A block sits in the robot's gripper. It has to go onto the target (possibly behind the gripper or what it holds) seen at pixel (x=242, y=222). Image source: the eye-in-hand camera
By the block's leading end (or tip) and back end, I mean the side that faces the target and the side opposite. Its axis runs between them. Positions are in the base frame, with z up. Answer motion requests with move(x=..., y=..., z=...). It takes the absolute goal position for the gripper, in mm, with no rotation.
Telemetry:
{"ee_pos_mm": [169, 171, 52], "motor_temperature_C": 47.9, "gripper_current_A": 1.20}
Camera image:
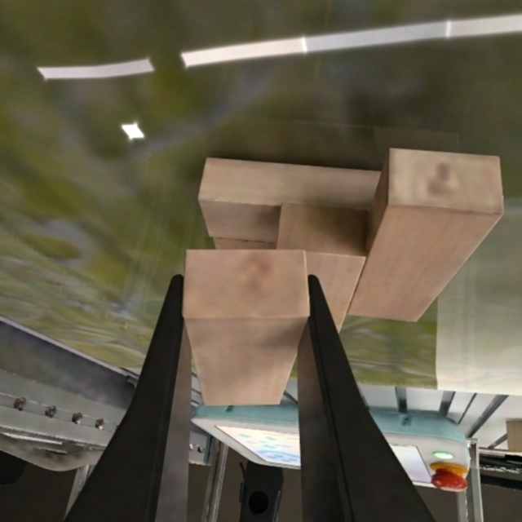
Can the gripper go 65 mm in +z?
move(x=169, y=171, z=117)
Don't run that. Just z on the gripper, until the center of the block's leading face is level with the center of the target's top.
move(x=169, y=171, z=19)
